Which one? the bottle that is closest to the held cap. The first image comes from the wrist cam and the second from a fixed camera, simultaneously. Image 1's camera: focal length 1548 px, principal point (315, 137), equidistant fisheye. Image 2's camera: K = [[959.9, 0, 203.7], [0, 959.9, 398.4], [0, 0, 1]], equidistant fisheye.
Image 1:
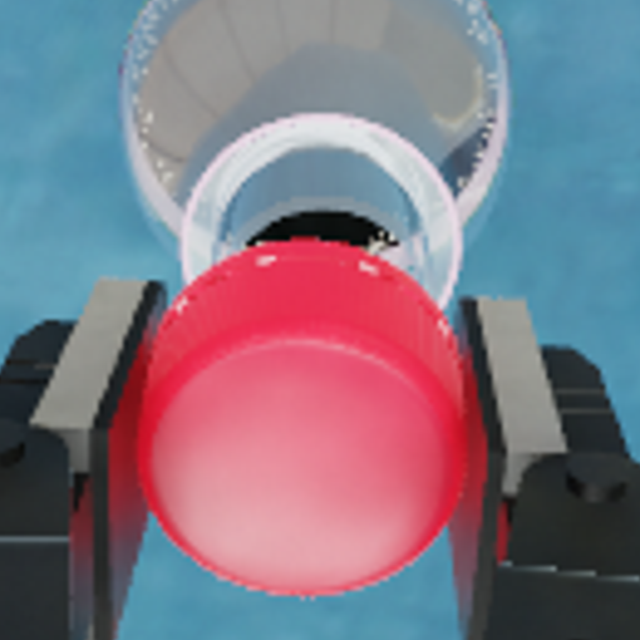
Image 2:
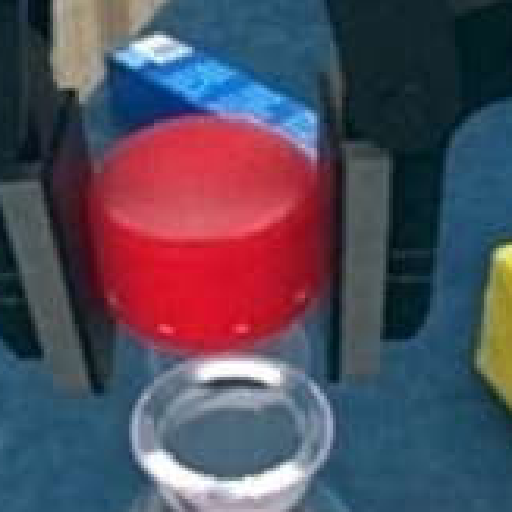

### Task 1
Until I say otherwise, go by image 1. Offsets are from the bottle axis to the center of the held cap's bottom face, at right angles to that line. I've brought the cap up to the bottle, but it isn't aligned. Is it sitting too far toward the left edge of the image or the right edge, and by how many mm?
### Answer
The left edge, 2.0 mm
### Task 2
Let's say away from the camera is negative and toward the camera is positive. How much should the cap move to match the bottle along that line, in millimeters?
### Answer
+1.4 mm
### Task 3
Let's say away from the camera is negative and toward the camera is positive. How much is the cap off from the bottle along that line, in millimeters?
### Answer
-1.4 mm
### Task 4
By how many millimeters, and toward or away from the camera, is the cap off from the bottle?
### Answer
1.4 mm away from the camera.
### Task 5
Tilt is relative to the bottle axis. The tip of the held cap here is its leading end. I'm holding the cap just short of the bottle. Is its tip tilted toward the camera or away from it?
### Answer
Toward the camera.
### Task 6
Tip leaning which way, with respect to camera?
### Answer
Toward the camera.
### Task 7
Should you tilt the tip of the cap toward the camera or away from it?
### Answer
away
